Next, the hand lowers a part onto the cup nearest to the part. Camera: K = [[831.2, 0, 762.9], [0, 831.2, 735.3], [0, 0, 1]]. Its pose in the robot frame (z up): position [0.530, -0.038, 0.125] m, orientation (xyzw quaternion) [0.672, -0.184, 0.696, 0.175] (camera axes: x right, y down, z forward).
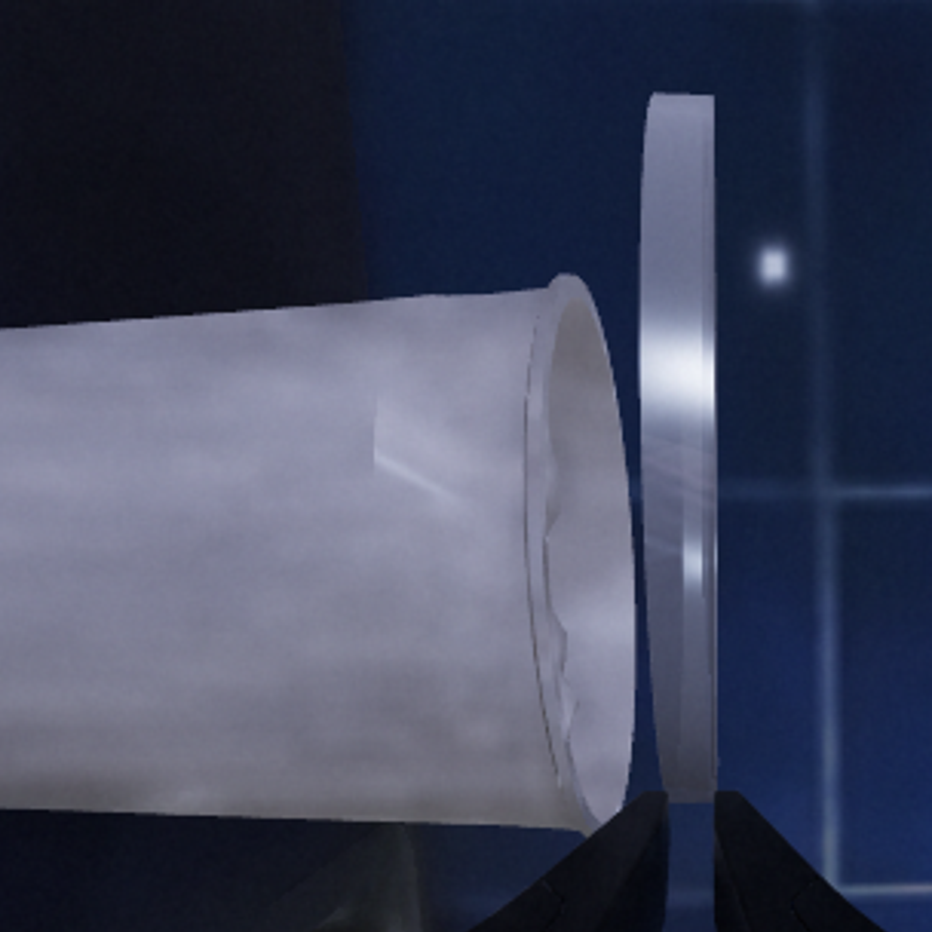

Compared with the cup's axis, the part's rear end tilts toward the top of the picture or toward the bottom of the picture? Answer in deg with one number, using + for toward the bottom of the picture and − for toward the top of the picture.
1
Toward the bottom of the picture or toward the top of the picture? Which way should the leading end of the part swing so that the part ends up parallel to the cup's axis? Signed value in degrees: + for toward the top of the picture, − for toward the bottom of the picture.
-1
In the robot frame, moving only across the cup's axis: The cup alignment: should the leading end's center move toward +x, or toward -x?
+x
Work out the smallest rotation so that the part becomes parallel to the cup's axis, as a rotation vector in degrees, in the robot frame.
[-1, -1, 0]
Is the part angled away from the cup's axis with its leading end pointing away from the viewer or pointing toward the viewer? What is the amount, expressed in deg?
Toward, 1°
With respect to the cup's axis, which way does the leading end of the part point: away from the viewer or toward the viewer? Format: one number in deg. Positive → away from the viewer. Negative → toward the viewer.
-1
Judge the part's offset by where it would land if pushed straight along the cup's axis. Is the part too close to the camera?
Yes.
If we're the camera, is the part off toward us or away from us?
toward us
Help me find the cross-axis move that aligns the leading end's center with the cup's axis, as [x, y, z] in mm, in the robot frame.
[16.5, -21.5, 0.0]
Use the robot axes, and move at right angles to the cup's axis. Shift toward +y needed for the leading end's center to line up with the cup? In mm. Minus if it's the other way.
-21.5
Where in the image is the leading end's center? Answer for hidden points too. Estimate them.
[669, 489]
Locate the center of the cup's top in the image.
[602, 574]
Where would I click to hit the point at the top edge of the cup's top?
[586, 284]
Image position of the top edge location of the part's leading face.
[663, 131]
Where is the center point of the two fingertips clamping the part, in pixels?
[695, 807]
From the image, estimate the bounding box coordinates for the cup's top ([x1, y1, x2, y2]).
[540, 274, 635, 838]
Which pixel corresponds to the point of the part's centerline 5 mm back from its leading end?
[697, 489]
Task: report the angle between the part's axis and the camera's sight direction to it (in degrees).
87°
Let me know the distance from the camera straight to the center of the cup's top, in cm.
18.4 cm
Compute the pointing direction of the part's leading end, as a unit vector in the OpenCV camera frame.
[-1.00, 0.00, -0.05]
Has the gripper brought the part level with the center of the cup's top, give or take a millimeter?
No
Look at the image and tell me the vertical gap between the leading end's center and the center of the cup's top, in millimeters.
16.5 mm
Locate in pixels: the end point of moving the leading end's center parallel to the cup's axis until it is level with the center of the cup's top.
[579, 490]
